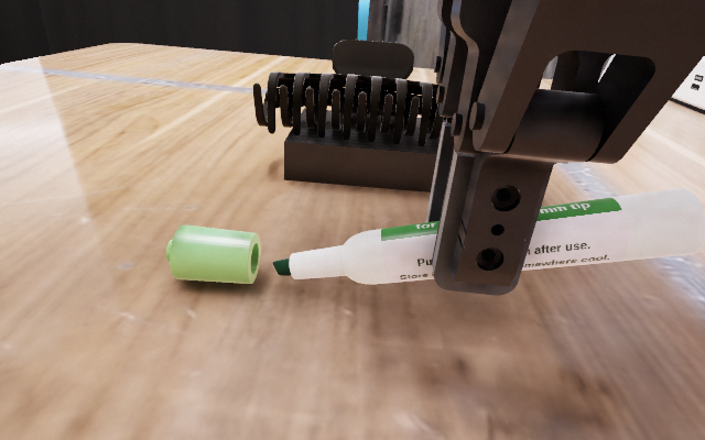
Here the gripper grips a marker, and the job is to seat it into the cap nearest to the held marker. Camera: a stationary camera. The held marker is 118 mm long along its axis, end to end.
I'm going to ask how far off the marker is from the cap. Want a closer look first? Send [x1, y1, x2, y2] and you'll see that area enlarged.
[210, 180, 360, 330]
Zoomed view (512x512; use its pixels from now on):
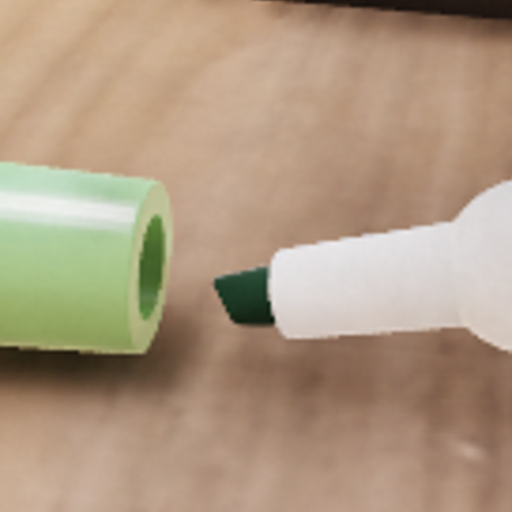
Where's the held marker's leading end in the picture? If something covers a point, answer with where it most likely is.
x=211, y=294
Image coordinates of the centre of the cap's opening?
x=151, y=267
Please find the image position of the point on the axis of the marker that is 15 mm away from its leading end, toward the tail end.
x=372, y=275
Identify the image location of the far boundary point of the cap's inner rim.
x=163, y=268
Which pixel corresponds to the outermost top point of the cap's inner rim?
x=157, y=214
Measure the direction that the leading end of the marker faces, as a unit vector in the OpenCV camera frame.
[-0.98, 0.13, 0.14]
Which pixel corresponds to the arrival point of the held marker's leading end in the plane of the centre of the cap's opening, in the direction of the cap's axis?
x=150, y=288
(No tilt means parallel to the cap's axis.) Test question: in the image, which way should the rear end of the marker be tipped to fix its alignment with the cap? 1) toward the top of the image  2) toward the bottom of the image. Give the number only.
2
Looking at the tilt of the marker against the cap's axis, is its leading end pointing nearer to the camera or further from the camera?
Further
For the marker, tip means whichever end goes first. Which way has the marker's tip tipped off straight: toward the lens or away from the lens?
Away from the lens, by 8°.
